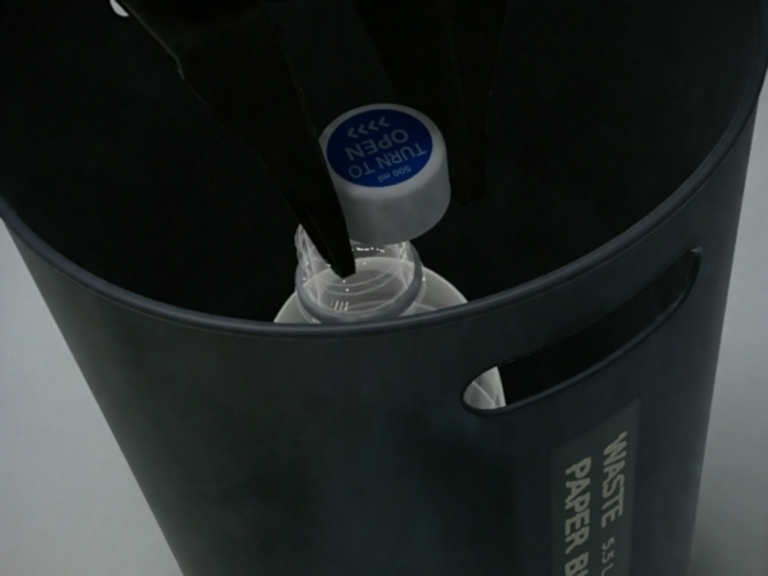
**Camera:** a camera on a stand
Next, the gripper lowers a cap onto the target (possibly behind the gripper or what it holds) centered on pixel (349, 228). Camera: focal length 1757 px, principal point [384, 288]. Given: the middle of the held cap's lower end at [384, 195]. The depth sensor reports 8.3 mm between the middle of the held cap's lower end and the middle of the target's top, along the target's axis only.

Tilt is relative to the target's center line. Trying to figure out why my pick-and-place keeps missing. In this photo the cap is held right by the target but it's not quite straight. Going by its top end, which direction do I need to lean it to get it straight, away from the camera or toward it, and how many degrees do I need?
Away from the camera, 3.5°

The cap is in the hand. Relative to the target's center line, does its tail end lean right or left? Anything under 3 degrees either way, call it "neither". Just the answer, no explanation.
neither

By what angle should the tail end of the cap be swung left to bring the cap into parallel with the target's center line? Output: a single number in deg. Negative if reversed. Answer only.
1.8
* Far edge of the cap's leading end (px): [376, 147]
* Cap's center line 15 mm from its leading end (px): [379, 151]
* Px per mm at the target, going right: 4.2
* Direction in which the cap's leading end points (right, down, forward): [0.08, 0.62, 0.78]
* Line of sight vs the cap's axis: 41.7 degrees
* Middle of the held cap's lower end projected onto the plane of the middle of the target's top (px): [388, 219]
